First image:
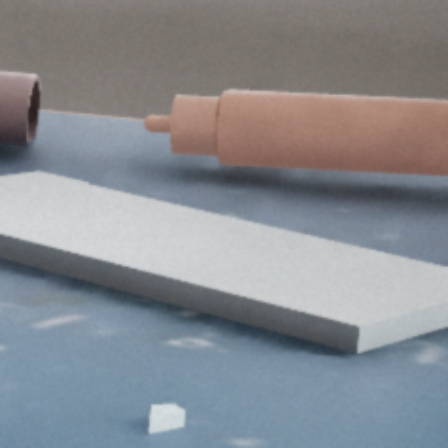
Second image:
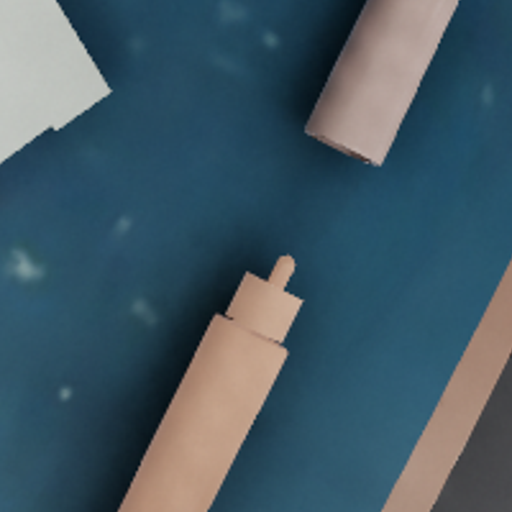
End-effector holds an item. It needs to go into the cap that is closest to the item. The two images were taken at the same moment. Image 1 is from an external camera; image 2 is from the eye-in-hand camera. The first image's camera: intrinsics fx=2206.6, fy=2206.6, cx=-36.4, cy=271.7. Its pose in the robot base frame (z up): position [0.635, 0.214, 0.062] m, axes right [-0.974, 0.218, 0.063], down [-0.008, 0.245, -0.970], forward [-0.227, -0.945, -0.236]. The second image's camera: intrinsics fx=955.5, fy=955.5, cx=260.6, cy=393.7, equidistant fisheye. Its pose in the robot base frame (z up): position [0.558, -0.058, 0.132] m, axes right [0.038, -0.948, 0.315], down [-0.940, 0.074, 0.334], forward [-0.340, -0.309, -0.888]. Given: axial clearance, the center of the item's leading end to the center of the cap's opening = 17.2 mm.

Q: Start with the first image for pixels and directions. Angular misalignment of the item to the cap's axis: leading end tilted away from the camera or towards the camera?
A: away
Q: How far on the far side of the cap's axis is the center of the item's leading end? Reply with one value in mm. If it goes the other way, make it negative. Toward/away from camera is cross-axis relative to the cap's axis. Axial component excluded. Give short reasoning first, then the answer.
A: The first image: leading end at [143, 123], cap at [33, 111]
The second image: leading end at [290, 256], cap at [341, 148]
Let g be the gap along the axis, d the offset away from the first image's camera, and s the offset downward in the first image
s ≈ 0.1 mm
In the first image it looks 17.0 mm out along the axis: 0.99 g + 0.16 d = 17.0
In the second image it looks 0.0 mm across the axis (right is positive): 0.84 d - 0.54 s = 0.0
Solving: g = 17.2 mm, d = 0.1 mm
Answer: 0.1
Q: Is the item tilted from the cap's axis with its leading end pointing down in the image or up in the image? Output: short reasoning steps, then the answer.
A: Leading end at [143, 123]
30 mm back along its center line: [341, 132]
If it were straight, that would be at [341, 142]
The difference has a component of 9.5 px up in the image
At about 6.66 px/mm, that's 9.5 / 6.66 = 1.4 mm
Its tail end leans asin(1.4 / 30) = 3° that way, so its leading end points down in the image
Answer: down
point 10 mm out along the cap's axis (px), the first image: [97, 117]
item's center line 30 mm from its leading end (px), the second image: [196, 441]
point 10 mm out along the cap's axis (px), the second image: [311, 211]
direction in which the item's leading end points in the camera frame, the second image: [0.45, -0.89, -0.11]
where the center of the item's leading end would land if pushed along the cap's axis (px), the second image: [341, 148]
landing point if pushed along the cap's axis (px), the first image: [33, 112]
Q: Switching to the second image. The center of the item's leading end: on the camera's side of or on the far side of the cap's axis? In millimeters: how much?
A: far side, 0.2 mm
